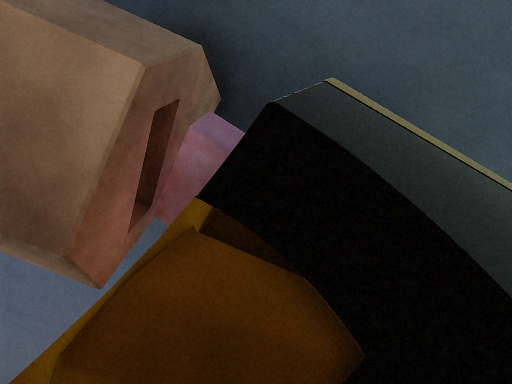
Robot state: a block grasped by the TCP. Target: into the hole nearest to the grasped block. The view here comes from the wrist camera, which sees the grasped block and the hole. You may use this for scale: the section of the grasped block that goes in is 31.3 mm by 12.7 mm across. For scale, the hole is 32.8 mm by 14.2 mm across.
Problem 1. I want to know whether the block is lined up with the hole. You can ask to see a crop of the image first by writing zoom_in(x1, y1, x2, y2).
zoom_in(40, 30, 270, 260)
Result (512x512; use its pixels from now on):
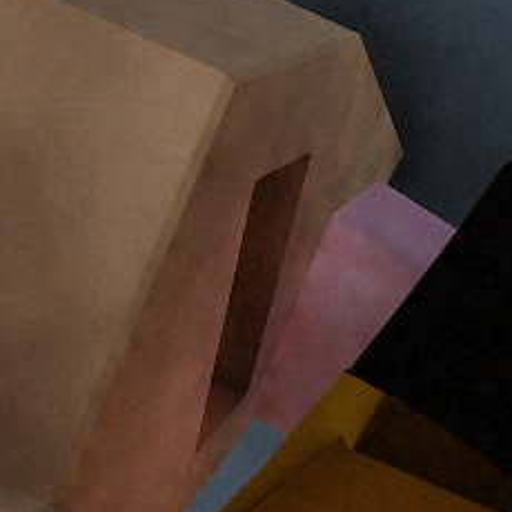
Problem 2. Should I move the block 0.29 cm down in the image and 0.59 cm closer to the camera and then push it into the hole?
Not yet. Tilt the block's rear end 9.8° up in the image, pivoting on its leading end. Turn it 7.3° clockwise, as seen from its rear end. Then make that move, and push it straight in.
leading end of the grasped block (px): (307, 302)
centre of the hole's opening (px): (250, 308)
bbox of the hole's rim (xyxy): [190, 142, 314, 463]
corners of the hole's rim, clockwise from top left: (255, 181), (314, 142), (247, 392), (190, 463)
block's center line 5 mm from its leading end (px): (345, 327)
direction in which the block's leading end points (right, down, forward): [-0.84, -0.54, -0.04]
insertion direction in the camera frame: [-0.92, -0.39, -0.08]
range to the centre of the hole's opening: 7.5 cm
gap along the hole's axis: 0.39 cm
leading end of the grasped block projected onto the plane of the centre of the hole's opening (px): (274, 288)
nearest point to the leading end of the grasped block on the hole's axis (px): (286, 323)
